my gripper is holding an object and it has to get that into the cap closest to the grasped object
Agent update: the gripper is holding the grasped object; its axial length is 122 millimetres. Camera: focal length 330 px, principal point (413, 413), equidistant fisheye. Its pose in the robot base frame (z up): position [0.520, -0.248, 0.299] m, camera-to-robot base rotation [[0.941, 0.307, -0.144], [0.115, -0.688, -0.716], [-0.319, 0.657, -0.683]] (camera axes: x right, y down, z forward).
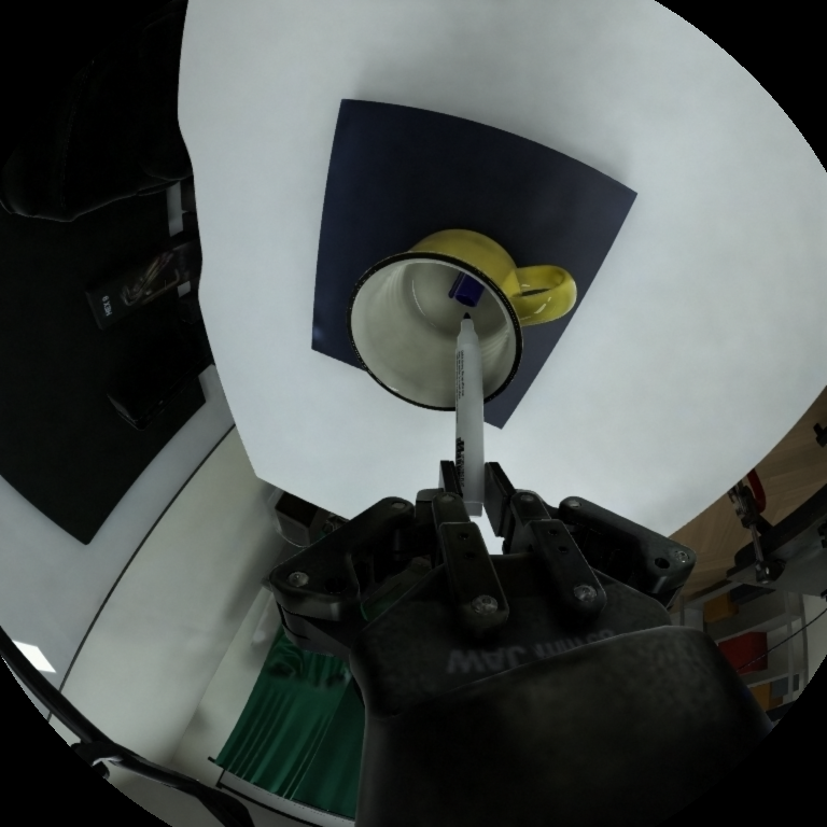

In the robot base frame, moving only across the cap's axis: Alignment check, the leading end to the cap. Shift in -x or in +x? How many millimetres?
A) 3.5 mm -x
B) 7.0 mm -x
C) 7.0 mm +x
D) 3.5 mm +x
A
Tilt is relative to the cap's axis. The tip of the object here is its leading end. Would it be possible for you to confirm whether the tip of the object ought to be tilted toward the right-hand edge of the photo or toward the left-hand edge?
It ought to be tilted toward the right-hand edge.
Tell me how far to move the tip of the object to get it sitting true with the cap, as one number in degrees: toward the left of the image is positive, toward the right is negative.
-21°
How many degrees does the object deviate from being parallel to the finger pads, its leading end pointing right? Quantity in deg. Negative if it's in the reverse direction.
1
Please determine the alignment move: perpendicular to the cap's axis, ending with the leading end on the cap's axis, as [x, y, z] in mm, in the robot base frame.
[-3.5, 3.3, 2.3]
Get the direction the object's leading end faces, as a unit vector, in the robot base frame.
[-0.29, 0.38, -0.88]
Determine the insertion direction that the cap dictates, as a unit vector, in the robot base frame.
[0.14, 0.66, -0.74]
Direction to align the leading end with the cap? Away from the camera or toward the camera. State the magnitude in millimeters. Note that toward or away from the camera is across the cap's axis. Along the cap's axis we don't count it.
toward, 3.5 mm
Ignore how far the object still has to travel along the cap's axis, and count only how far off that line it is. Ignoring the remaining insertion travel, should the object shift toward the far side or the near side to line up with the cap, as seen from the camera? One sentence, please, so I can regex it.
It should shift toward the near side.
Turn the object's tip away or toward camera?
toward
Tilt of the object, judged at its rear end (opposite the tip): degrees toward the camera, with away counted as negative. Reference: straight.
22°
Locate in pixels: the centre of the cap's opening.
(465, 300)
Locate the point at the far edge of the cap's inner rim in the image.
(463, 304)
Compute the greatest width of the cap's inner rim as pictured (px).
21 px
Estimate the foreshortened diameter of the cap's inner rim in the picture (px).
8 px
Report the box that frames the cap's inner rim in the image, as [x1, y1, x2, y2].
[455, 294, 475, 306]
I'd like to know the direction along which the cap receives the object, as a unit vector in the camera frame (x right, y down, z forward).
[0.44, -0.90, 0.01]
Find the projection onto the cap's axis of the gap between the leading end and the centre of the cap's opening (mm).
5.6 mm
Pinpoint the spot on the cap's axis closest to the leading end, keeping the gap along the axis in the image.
(461, 308)
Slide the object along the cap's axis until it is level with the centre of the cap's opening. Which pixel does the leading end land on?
(470, 305)
